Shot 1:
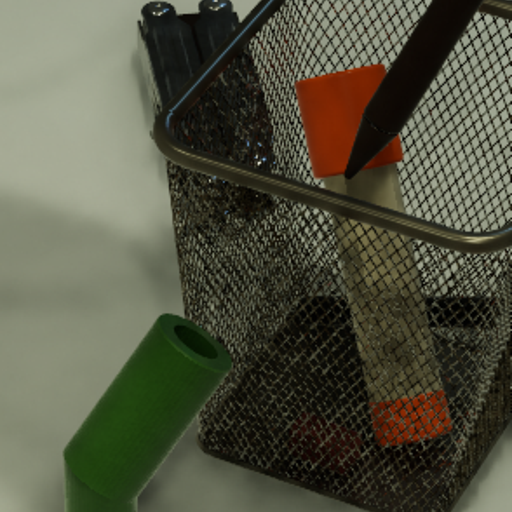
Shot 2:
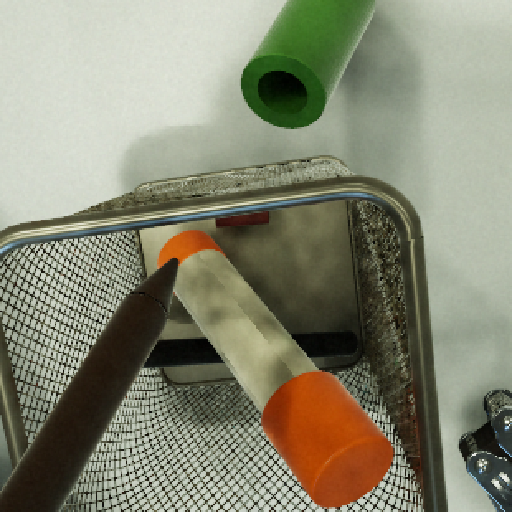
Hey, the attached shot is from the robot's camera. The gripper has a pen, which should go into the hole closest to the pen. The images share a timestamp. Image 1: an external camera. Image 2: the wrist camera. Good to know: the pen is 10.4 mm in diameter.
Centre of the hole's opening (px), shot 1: [195, 341]
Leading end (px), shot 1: [347, 177]
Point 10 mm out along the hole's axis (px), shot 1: [218, 311]
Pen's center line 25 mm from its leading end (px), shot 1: [399, 93]
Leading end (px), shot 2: [175, 260]
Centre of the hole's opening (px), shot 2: [282, 92]
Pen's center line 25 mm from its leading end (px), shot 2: [127, 339]
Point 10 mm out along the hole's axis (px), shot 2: [268, 117]
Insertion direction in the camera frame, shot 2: [0.41, -0.69, 0.59]
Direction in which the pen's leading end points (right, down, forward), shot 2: [0.38, -0.63, 0.68]
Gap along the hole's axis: 56.0 mm
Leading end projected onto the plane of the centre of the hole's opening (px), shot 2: [264, 106]
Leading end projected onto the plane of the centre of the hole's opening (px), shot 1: [218, 353]
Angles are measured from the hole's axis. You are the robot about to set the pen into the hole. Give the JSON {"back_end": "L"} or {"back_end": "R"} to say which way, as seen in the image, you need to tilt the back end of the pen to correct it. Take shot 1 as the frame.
{"back_end": "R"}
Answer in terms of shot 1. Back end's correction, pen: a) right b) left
a
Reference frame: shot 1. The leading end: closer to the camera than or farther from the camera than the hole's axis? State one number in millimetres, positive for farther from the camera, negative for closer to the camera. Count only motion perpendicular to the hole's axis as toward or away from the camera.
3.0
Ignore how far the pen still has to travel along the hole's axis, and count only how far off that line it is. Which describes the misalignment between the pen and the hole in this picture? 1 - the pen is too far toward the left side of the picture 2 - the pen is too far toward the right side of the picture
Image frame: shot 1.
2
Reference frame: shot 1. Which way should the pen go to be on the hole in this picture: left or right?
left
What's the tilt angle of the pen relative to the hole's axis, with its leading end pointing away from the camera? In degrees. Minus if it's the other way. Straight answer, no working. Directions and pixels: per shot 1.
5
